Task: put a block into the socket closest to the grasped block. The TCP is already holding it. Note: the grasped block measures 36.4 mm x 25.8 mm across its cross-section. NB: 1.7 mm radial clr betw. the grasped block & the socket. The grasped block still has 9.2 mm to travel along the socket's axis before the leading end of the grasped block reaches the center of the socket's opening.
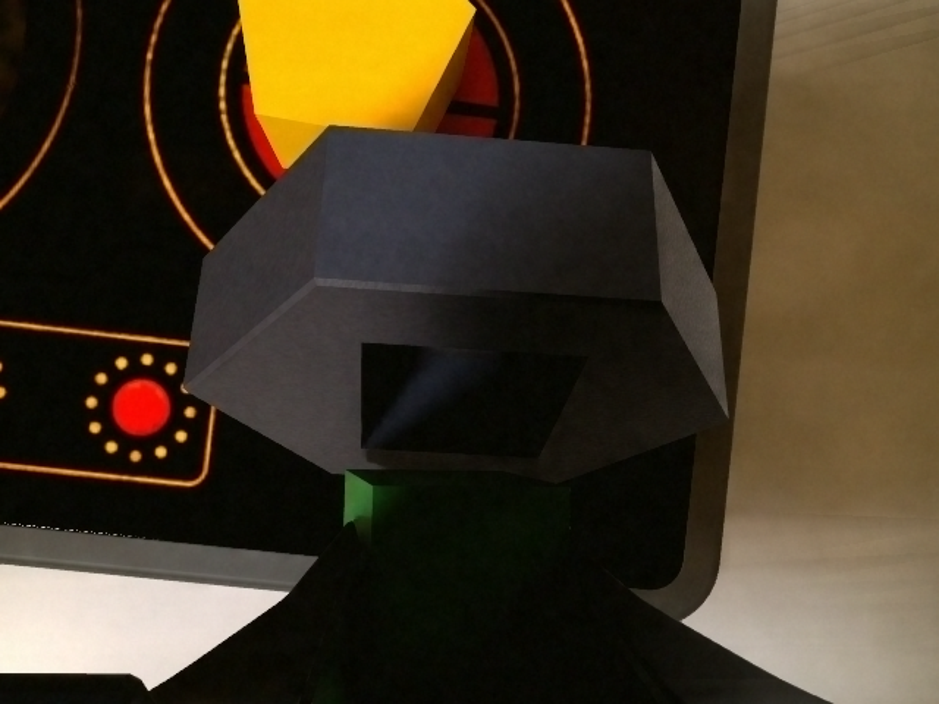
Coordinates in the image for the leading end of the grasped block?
x=446, y=477

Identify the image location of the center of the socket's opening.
x=461, y=407

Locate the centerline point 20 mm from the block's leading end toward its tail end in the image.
x=443, y=616

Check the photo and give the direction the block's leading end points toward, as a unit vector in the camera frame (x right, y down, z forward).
[0.02, -1.00, 0.07]

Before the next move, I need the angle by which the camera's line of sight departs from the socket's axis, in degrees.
68

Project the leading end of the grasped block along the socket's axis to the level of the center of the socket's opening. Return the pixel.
x=448, y=417

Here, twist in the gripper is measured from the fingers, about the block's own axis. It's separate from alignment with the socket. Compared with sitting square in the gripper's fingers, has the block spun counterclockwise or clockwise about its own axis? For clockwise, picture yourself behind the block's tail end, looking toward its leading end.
Clockwise

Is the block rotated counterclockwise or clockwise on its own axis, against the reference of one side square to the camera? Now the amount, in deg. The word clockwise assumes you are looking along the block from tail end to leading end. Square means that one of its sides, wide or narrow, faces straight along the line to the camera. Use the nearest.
11° clockwise

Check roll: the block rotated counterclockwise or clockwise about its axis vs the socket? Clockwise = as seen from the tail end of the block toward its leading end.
Clockwise

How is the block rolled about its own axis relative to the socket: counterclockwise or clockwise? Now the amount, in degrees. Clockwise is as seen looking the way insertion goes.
7° clockwise

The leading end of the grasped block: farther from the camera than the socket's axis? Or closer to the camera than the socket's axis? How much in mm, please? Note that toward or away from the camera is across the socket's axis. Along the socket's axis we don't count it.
4.1 mm farther

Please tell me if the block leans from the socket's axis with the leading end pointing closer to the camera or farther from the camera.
Closer

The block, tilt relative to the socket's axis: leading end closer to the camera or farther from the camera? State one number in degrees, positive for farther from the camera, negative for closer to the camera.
-22
